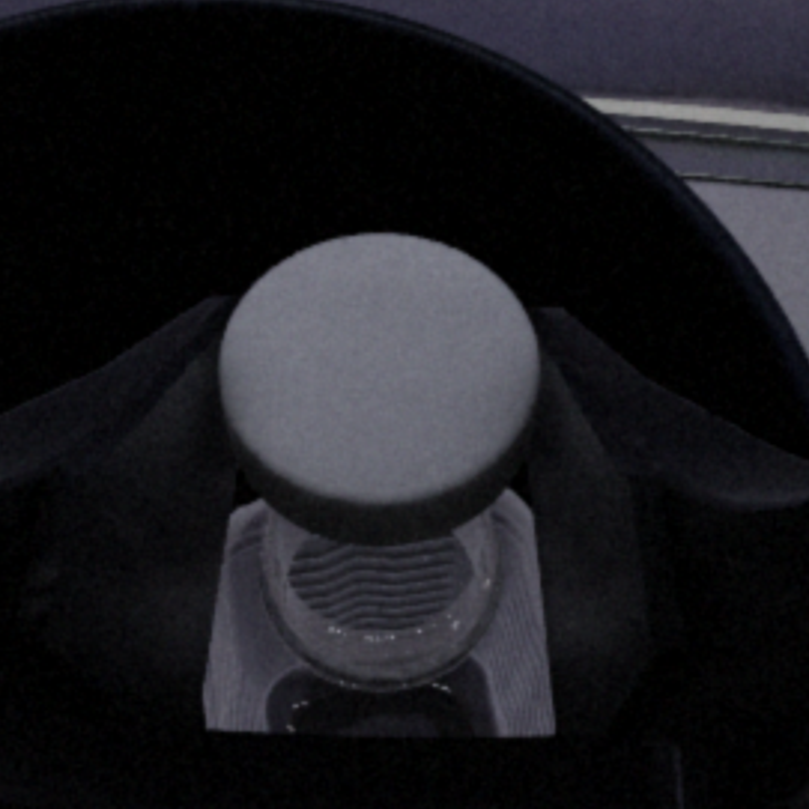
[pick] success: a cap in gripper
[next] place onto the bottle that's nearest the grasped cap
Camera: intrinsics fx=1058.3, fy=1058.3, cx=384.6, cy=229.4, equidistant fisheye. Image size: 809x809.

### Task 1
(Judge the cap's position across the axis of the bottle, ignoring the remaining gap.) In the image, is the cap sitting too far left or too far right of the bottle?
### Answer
Right
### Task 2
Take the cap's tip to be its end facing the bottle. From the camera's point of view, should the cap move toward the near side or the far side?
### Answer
Toward the near side.
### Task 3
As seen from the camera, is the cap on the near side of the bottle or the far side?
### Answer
far
